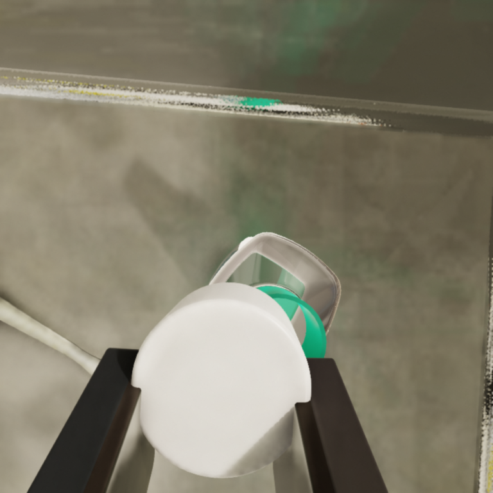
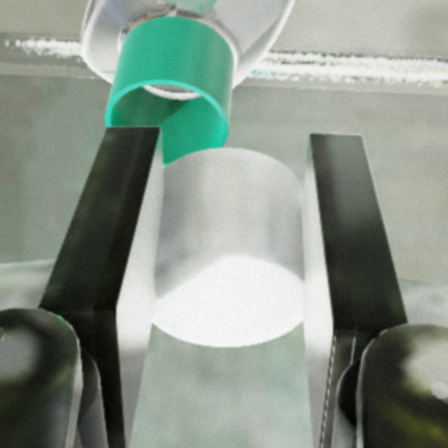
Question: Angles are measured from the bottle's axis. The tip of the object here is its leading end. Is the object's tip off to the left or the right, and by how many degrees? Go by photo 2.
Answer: The left, 4°
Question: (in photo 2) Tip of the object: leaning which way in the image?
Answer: Left
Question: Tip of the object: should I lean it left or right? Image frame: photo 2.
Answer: Right.
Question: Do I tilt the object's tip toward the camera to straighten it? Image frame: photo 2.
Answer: Yes.
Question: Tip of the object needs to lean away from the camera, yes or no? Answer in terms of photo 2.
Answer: No
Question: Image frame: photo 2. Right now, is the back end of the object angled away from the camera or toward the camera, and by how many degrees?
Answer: Toward the camera, 2 degrees
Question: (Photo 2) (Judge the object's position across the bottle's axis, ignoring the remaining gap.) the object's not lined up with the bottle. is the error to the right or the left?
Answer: to the right
